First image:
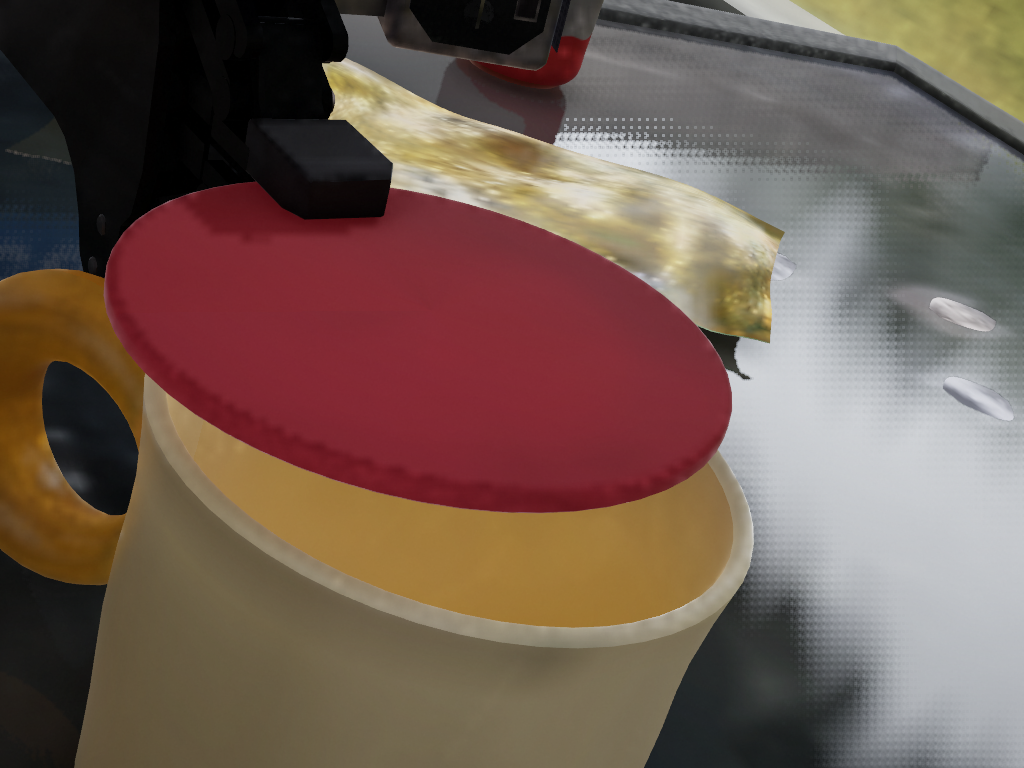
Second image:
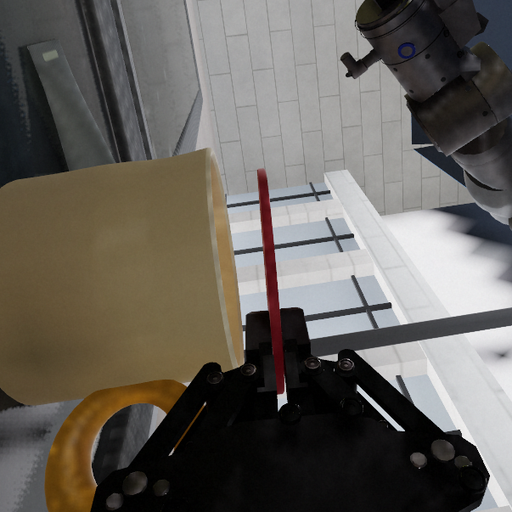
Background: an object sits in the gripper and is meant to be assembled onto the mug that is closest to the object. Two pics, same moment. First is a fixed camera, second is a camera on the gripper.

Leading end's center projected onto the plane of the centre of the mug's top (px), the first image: [399, 412]
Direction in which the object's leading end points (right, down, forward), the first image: [-0.24, 0.85, 0.46]
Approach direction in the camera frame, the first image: [-0.30, 0.84, 0.45]
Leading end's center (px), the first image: [425, 331]
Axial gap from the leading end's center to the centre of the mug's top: 13.9 mm
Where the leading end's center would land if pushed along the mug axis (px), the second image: [232, 282]
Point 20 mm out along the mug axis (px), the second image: [277, 251]
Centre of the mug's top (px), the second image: [228, 259]
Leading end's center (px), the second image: [265, 277]
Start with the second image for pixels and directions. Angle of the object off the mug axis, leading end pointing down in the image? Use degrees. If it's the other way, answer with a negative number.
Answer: -3
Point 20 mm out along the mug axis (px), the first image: [502, 312]
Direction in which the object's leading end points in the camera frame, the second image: [-0.99, 0.08, -0.06]
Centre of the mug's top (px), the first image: [462, 429]
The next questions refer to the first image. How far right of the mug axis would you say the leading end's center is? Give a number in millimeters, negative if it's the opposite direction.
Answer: -9.6
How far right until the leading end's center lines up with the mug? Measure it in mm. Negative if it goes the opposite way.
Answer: +9.6
